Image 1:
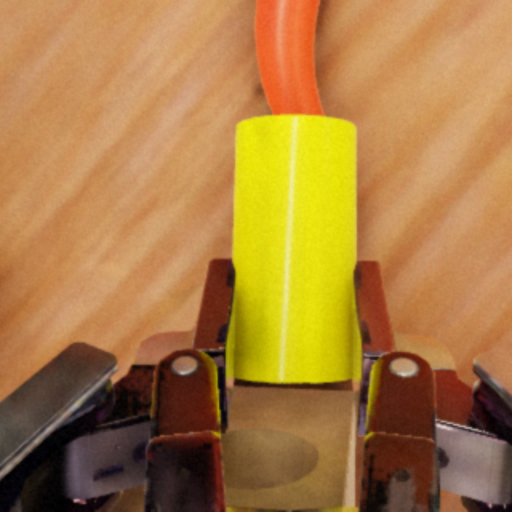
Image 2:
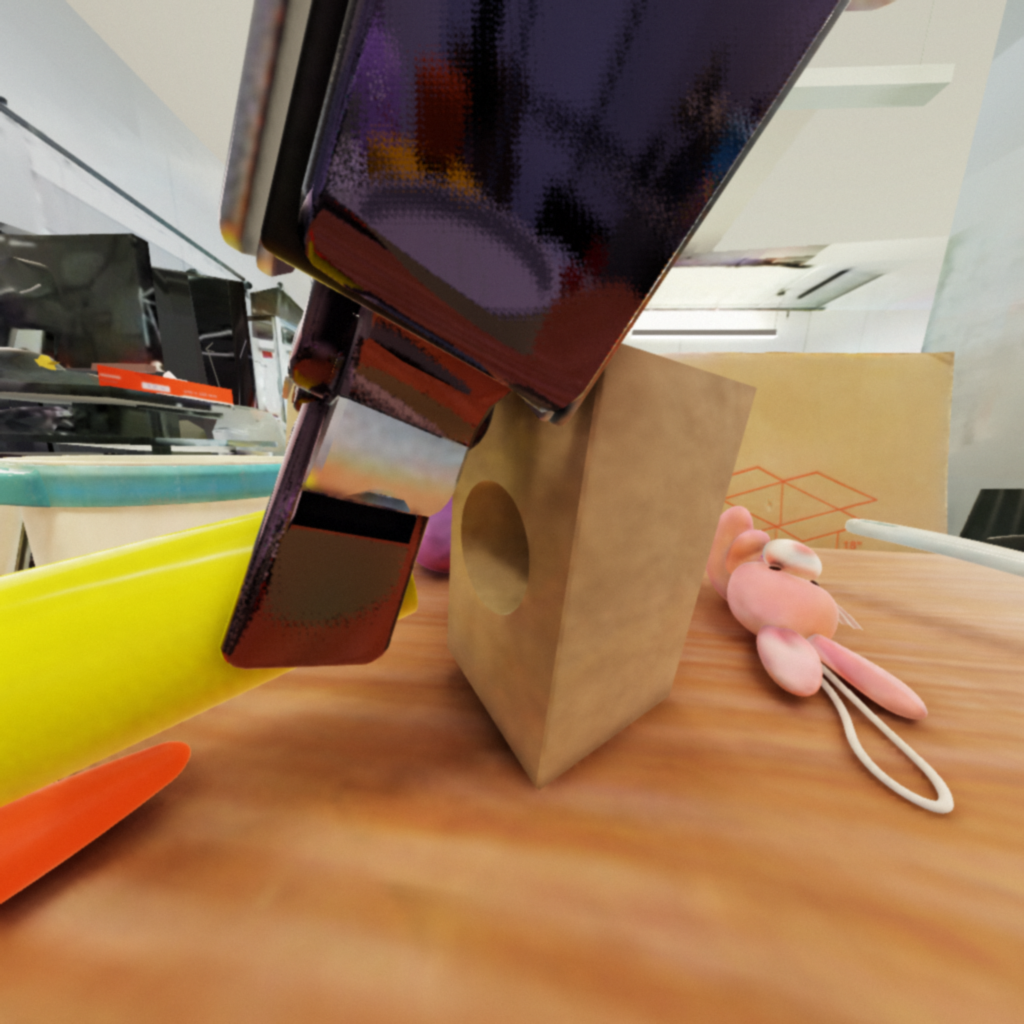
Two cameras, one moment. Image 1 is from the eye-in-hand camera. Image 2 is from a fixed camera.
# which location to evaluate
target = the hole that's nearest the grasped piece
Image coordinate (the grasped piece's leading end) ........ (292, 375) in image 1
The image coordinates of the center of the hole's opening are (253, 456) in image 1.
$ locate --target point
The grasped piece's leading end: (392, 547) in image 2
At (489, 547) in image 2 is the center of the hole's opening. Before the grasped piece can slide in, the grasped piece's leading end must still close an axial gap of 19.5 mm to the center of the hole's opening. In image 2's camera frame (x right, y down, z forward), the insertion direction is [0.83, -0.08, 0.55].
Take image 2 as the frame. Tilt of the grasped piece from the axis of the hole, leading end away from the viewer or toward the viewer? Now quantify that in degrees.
Toward, 5°
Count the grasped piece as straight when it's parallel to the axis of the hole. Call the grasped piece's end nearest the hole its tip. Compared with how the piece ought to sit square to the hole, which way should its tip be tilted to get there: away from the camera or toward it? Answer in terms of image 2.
Away from the camera
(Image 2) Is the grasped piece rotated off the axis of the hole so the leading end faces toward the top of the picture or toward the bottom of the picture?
Up
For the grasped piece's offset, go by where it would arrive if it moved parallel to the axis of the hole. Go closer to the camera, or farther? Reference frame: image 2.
Closer.
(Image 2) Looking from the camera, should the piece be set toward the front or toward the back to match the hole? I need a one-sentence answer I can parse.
It should be set toward the front.
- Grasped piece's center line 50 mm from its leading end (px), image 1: (295, 163)
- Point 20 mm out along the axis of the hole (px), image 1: (253, 372)
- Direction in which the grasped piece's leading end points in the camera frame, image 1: [-0.01, 0.98, -0.19]
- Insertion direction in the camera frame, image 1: [0.00, 1.00, 0.04]
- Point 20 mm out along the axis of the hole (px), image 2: (401, 561)
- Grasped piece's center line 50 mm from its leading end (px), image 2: (46, 669)
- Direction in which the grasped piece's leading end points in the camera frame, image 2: [0.82, -0.30, 0.49]
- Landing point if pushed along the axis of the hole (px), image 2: (471, 536)
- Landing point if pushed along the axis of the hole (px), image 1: (292, 456)
